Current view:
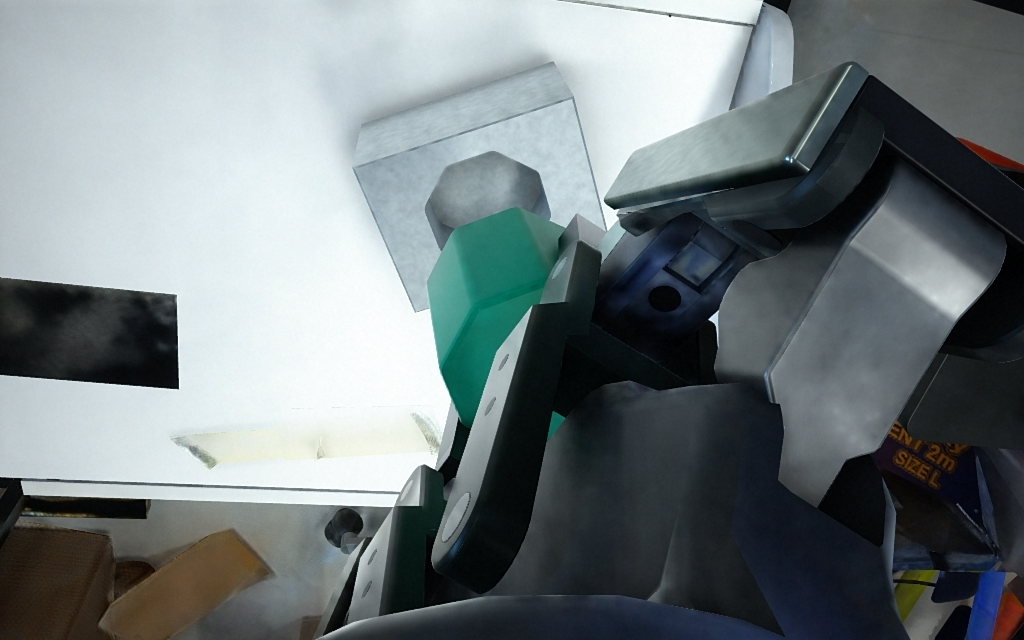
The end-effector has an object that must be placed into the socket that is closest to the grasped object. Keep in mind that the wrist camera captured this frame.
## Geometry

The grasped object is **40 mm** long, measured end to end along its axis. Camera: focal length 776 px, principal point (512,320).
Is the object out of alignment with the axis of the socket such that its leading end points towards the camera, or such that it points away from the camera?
away

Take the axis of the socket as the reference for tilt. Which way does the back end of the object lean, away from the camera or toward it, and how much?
Toward the camera, 2 degrees.

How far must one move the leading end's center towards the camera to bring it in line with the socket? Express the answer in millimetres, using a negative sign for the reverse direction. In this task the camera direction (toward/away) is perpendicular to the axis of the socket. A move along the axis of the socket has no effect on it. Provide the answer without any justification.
-13

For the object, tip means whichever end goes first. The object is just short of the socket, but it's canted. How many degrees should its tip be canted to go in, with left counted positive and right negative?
-4°
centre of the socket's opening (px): (489,212)
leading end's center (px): (509,283)
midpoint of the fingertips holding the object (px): (549,327)
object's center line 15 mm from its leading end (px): (519,312)
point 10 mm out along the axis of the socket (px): (491,225)
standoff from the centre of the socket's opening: 74 mm
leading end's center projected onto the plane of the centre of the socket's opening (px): (488,175)
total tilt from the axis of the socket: 5 degrees
